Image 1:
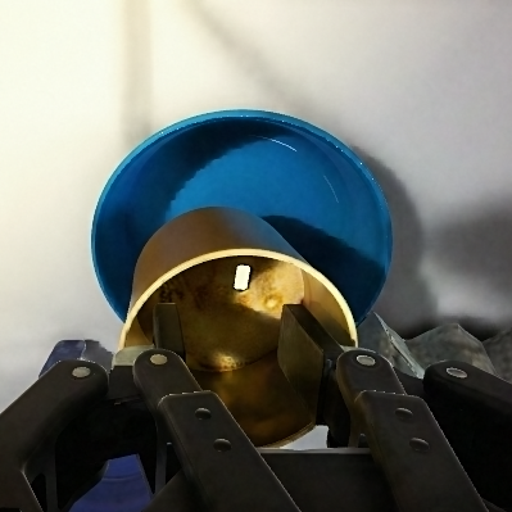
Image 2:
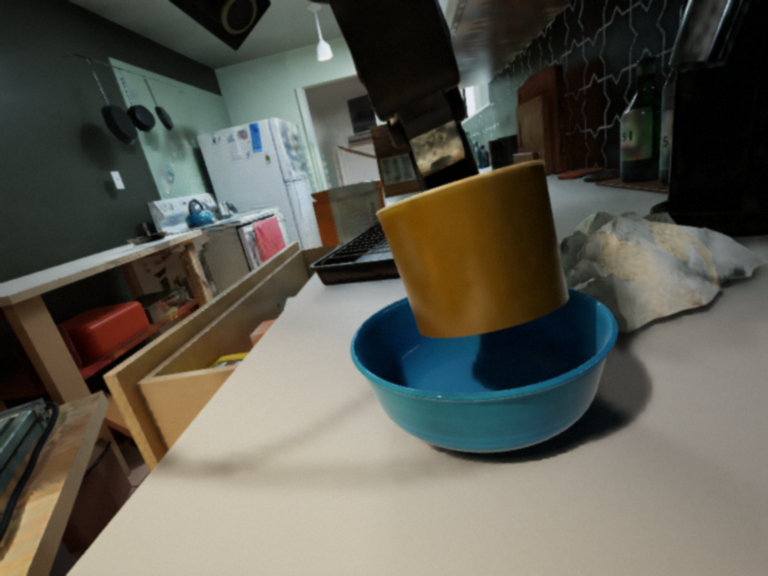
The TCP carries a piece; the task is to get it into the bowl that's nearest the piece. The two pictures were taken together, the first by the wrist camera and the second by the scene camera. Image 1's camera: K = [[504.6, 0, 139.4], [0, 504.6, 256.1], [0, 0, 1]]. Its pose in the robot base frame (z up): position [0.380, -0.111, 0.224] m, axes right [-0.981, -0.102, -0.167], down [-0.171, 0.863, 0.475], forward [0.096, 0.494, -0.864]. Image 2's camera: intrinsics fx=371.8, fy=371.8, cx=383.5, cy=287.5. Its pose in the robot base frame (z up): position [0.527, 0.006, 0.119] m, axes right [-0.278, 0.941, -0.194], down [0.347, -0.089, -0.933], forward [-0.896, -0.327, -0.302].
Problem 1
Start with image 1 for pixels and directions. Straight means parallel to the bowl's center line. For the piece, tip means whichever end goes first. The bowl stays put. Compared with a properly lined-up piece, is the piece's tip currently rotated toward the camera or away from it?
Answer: The tip is rotated 7° away from the camera.
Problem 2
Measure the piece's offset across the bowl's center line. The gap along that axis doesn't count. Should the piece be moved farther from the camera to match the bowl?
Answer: No
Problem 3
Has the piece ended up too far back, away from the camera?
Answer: Yes
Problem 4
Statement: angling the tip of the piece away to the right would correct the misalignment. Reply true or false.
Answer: true
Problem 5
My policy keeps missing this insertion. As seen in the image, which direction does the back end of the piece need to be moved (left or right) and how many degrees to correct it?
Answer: Left, 9 degrees
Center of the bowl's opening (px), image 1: (233, 259)
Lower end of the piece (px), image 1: (213, 285)
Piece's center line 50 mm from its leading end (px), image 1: (233, 354)
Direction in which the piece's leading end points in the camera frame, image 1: [0.01, -0.37, 0.93]
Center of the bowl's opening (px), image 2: (471, 321)
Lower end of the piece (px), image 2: (489, 311)
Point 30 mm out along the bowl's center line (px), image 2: (463, 261)
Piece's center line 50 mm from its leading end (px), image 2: (460, 202)
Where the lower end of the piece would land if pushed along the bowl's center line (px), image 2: (491, 326)
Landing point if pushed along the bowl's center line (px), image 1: (214, 276)
